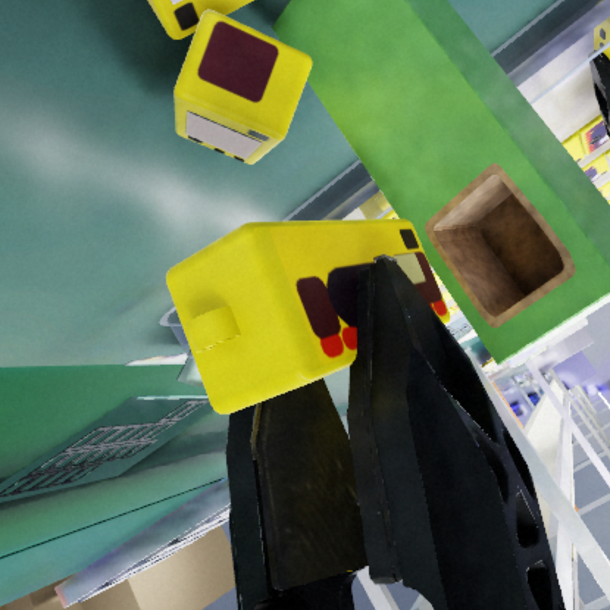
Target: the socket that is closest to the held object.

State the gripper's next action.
Tilt the held object's back end 8° to the far side, pivoting on its leading end. Turn it 13° counterclockwise, as seen from its back end. Shift the held object 4.4 mm toward the top of the picture and 16.0 mm to the near side. Then slide it straight in.

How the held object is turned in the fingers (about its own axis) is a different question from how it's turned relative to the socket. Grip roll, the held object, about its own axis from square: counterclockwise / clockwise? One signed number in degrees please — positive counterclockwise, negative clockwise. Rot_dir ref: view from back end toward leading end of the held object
3

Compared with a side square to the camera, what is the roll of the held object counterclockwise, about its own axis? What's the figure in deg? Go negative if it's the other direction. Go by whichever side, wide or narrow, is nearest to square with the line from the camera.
10

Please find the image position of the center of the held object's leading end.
(396, 284)

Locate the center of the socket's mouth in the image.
(494, 246)

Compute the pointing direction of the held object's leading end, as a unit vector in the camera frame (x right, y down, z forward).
[0.53, -0.10, 0.84]

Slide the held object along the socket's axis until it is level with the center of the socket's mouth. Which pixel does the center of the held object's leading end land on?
(441, 274)
